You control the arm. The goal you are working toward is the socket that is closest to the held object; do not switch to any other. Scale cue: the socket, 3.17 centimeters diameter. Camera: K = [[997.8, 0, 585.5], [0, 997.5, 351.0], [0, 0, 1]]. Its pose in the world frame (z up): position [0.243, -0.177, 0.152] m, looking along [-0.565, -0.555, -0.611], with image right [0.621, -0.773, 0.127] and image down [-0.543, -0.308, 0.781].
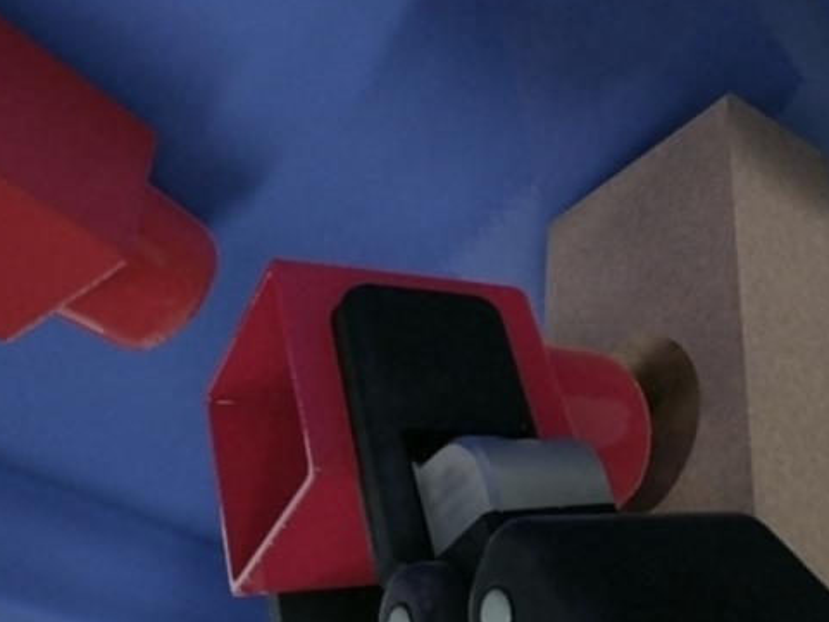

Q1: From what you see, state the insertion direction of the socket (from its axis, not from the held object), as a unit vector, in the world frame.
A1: [0.00, -1.00, 0.00]
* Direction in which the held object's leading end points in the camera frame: [0.80, 0.06, 0.60]

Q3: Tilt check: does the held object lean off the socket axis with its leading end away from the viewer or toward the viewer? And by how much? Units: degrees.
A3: 3° away

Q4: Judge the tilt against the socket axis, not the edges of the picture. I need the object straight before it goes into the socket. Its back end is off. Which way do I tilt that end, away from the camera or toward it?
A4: Away from the camera.
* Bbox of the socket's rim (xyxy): [569, 335, 699, 525]
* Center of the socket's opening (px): [630, 428]
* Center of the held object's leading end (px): [609, 435]

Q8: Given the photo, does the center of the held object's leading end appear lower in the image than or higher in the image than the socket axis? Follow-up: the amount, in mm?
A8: 2 mm lower
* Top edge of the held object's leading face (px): [619, 362]
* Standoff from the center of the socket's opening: 4 mm
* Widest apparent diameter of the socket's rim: 196 px
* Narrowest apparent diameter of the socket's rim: 120 px

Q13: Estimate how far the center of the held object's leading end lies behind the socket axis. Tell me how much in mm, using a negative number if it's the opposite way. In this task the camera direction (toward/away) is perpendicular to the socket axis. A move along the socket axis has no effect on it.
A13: -1
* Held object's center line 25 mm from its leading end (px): [473, 433]

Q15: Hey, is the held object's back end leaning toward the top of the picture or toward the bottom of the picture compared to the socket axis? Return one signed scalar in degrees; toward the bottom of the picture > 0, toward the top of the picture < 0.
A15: 14

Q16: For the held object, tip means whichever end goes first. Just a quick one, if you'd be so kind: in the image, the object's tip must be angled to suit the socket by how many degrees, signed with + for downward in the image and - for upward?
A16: +14°
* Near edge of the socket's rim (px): [692, 449]

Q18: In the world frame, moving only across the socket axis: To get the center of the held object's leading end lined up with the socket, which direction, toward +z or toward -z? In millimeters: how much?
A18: 2 mm -z
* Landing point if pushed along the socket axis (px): [628, 442]
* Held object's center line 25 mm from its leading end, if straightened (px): [478, 390]
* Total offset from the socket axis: 2 mm
